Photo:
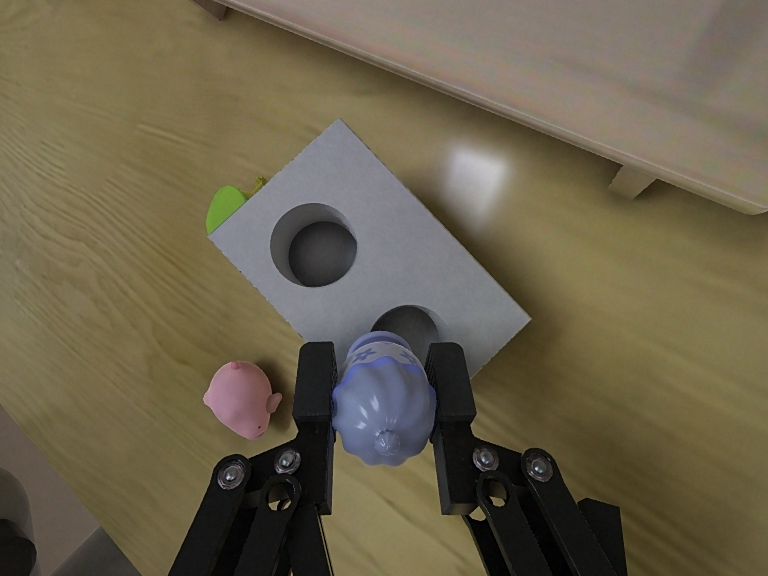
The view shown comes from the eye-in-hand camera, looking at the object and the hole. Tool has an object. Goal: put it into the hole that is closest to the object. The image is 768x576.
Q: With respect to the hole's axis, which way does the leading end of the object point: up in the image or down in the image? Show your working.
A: Leading end at (380, 363)
30 mm back along its center line: (384, 415)
If it were straight, that would be at (382, 384)
The difference has a component of 32.5 px down in the image
At about 4.72 px/mm, that's 32.5 / 4.72 = 6.9 mm
Its tail end leans asin(6.9 / 30) = 13° that way, so its leading end points up in the image
Final answer: Up
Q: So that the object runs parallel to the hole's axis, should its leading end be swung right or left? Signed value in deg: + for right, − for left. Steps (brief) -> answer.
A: Leading end at (380, 363)
30 mm back along its center line: (384, 415)
If it were straight, that would be at (382, 384)
The difference has a component of 2.0 px right
At about 4.66 px/mm, that's 2.0 / 4.66 = 0.4 mm
Its tail end leans asin(0.4 / 30) = 1° that way, so its leading end points left
Final answer: 1
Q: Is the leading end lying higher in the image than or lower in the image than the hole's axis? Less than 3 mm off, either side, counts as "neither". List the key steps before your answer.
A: Leading end at (380, 363), hole at (410, 348)
Gap along the axis ≈ 4.8 mm
Pushed straight in, it lands at (379, 360)
Its miss has a component of 12.5 px down in the image
Scale that way ≈ 3.29 px/mm
Offset = 12.5 / 3.29 = 3.8 mm
Final answer: Lower
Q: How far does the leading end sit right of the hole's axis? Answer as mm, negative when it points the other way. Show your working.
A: Leading end at (380, 363), hole at (410, 348)
Gap along the axis ≈ 4.8 mm
Pushed straight in, it lands at (379, 360)
Its miss has a component of 30.7 px left
Scale that way ≈ 3.26 px/mm
Offset = 30.7 / 3.26 = 9.4 mm
Final answer: -9.4
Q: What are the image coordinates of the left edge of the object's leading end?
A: (346, 363)
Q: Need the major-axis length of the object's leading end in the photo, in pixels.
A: 68 px
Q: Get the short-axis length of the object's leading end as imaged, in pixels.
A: 64 px
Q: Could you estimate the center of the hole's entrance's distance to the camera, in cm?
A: 11.8 cm
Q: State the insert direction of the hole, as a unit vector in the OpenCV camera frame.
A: [-0.03, 0.05, 1.00]
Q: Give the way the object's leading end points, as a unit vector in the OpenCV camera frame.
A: [-0.04, -0.18, 0.98]
